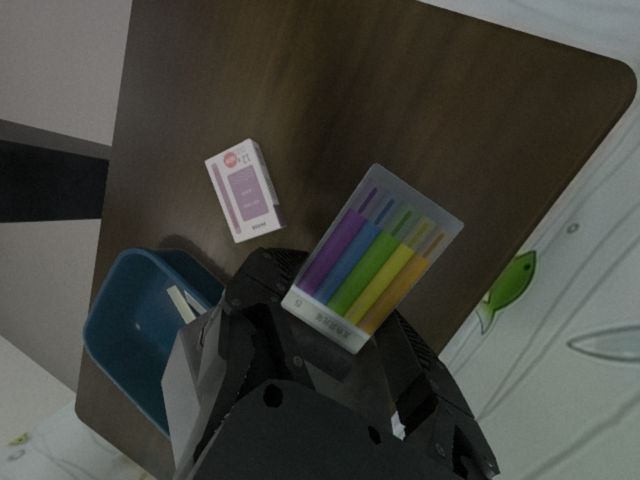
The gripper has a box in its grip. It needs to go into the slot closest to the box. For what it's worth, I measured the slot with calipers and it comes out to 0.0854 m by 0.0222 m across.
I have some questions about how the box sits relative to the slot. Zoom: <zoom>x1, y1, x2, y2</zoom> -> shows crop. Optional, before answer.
<zoom>150, 80, 500, 430</zoom>
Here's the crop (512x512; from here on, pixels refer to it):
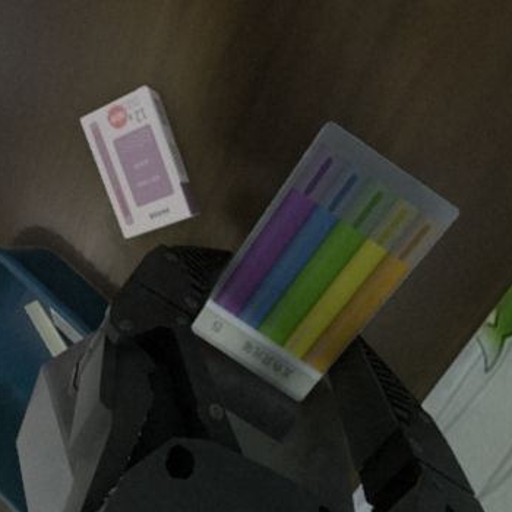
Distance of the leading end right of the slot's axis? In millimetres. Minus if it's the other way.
2.0
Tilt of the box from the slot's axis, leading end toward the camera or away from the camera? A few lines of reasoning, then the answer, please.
If it were straight, the box would be seen about 54° from end-on
It's seen about 59° from end-on
Its tail end leans 59 - 54 = 5° away from the camera, so its leading end points toward the camera
Final answer: toward
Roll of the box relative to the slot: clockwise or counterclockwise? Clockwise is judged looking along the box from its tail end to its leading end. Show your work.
Across its leading end, its midline runs from [190, 323] to [298, 394]
Matched to the slot, that would run from [192, 319] to [298, 400]
So it's rolled about 7° counterclockwise
Final answer: counterclockwise
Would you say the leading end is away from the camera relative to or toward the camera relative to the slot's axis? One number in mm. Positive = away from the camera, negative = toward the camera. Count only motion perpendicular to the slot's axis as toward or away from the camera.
22.5
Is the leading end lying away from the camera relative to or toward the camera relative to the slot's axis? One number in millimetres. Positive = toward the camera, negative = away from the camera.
-22.5
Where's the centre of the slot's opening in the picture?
[223, 387]
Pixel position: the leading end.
[244, 359]
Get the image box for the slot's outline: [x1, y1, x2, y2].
[145, 335, 296, 452]
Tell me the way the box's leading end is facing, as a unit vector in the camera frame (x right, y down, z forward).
[-0.55, 0.81, 0.19]
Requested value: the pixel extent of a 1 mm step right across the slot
1.9
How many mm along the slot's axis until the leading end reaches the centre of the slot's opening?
5.5 mm
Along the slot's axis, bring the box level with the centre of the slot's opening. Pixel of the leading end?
[240, 365]
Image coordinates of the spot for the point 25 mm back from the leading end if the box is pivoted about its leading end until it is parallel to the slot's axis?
[263, 326]
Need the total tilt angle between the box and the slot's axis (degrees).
8
